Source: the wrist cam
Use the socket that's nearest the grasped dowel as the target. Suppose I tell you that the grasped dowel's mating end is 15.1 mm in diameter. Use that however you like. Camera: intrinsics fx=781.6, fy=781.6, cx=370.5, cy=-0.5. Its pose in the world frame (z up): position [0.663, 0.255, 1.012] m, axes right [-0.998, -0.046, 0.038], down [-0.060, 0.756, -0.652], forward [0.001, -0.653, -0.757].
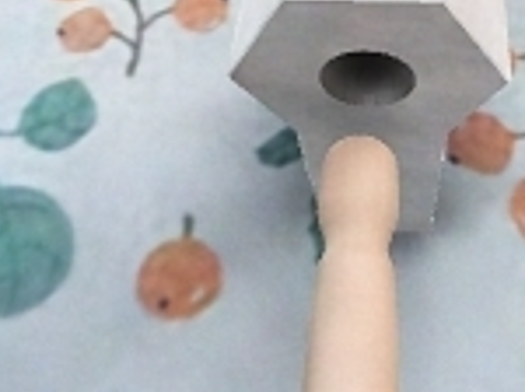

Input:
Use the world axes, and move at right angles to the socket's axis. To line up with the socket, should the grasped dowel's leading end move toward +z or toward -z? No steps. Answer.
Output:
+z

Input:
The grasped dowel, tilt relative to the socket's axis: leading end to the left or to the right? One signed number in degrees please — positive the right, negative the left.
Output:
-1.0

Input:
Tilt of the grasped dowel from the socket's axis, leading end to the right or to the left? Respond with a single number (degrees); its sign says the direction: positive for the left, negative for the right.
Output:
1.0

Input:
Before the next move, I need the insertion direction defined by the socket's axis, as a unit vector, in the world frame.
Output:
[0.00, -1.00, 0.00]

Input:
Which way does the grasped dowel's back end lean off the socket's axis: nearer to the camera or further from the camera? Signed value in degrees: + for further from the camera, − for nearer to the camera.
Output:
-1.4

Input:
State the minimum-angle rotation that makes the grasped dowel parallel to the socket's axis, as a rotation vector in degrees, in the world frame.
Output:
[-1, 0, -1]

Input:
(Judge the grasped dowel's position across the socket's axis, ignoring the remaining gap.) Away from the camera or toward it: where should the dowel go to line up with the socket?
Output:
Toward it

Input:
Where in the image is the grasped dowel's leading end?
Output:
[361, 140]

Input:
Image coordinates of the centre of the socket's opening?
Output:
[367, 80]

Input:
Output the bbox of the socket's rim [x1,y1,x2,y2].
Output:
[318, 50, 415, 106]

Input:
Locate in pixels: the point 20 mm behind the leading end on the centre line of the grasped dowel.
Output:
[357, 235]

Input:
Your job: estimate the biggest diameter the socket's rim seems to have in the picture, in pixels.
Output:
98

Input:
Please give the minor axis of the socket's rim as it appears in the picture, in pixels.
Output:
56

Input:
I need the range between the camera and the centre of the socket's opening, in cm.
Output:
15.3 cm

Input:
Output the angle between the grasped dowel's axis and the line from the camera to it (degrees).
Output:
58.1

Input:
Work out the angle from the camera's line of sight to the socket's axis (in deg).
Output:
55.1

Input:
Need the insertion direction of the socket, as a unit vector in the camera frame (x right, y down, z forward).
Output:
[0.05, -0.76, 0.65]

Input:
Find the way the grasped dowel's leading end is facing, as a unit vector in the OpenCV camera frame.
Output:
[0.03, -0.74, 0.67]

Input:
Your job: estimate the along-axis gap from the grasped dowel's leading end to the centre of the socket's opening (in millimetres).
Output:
7.7

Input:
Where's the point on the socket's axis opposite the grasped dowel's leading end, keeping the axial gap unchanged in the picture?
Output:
[365, 113]

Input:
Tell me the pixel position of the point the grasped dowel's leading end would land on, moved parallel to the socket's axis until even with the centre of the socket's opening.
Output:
[363, 107]

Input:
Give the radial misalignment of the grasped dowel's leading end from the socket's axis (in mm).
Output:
9.8
